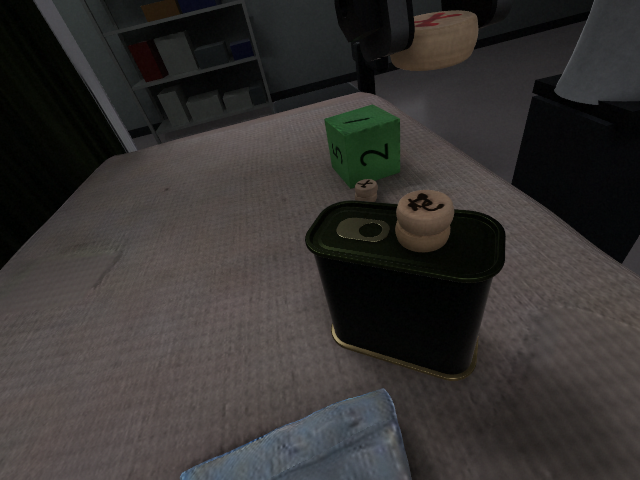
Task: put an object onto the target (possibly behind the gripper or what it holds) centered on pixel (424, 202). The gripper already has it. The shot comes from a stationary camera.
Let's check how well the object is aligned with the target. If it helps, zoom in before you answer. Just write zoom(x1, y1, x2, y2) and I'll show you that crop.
zoom(270, 0, 620, 350)
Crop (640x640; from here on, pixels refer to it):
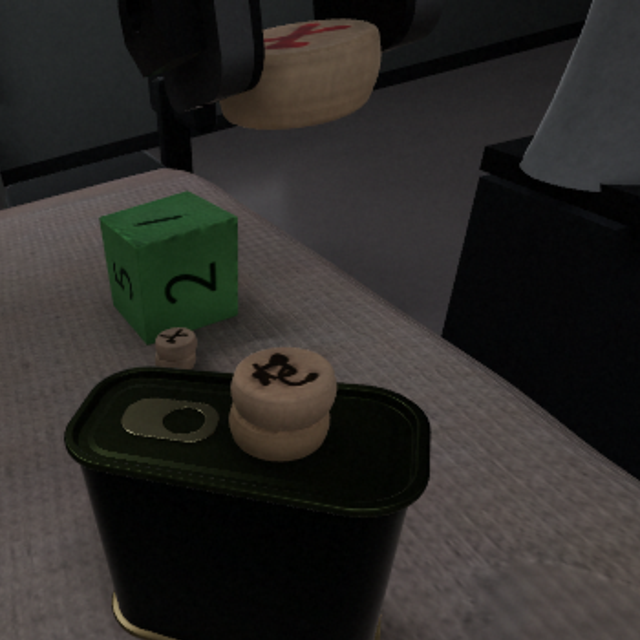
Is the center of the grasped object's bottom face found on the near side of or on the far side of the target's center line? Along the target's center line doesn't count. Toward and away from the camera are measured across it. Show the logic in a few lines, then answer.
Bottom at x=293, y=108, target at x=283, y=370
Gap along the axis ≈ 58.1 mm
Pushed straight on, it lands at x=282, y=386
Its miss has a component of 16.3 px to the near side
Scale that way ≈ 2.42 px/mm
Offset = 16.3 / 2.42 = 6.7 mm
=> near side
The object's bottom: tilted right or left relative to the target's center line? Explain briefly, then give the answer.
Bottom at x=293, y=108
10 mm back along its center line: x=298, y=37
If it were straight, that would be at x=295, y=36
The difference has a component of 2.4 px right
At about 6.87 px/mm, that's 2.4 / 6.87 = 0.3 mm
Its tail end leans asin(0.3 / 10) = 2° that way, so its bottom points left
=> left
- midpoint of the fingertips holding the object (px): x=292, y=22
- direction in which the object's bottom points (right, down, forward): [0.17, 0.71, 0.68]
